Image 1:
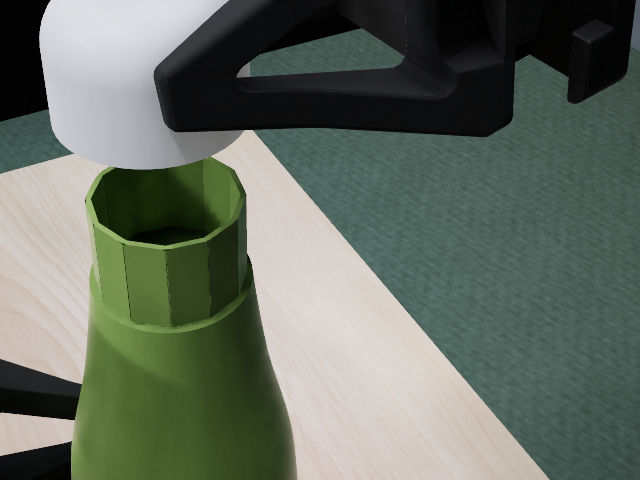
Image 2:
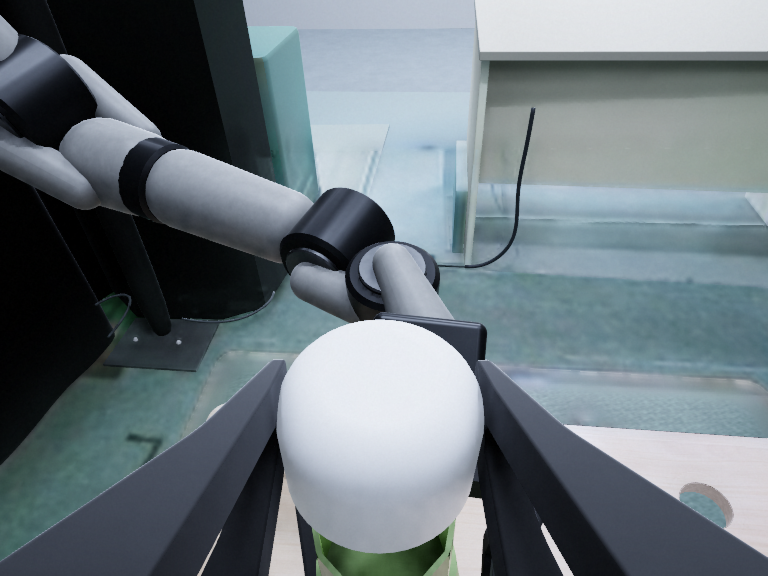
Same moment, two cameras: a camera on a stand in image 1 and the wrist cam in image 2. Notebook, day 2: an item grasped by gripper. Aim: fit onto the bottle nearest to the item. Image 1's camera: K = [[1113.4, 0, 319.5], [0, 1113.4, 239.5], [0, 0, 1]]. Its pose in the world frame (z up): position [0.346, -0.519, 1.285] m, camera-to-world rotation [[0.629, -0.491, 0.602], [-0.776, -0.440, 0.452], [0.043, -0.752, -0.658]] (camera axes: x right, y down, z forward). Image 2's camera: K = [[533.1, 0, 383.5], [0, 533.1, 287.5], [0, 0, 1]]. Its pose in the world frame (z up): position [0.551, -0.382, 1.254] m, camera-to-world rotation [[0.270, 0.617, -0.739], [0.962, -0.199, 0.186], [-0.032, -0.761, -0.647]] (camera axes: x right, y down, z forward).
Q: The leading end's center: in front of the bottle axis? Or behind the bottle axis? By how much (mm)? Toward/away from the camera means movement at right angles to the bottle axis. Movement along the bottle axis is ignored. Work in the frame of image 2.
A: behind, 2 mm
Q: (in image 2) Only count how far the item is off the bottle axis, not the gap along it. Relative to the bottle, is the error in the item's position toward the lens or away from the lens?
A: Away from the lens
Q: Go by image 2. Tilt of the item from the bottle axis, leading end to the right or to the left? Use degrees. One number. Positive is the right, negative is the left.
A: -3
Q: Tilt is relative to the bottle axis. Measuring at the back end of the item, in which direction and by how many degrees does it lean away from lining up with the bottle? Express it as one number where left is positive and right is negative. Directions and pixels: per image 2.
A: -3°
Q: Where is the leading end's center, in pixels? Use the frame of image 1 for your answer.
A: [151, 113]
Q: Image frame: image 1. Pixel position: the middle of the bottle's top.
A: [166, 195]
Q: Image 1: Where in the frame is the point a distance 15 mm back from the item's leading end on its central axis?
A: [146, 52]
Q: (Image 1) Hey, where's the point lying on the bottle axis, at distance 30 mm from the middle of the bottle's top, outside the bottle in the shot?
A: [159, 88]
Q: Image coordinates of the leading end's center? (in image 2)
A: [379, 458]
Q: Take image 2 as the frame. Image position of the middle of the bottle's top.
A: [383, 517]
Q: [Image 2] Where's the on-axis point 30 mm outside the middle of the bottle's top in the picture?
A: [378, 452]
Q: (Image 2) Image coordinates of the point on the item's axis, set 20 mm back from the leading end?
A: [381, 405]
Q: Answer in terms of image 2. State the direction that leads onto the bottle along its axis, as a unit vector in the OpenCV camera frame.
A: [0.03, 0.76, 0.65]
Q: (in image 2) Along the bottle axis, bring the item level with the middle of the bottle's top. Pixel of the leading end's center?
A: [383, 509]
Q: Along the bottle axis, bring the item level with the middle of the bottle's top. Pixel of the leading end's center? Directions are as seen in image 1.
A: [157, 199]
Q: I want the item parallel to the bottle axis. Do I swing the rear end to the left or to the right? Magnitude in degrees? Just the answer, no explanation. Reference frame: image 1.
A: right, 1 degree
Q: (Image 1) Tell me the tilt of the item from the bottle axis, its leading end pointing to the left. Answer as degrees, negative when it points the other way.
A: -1
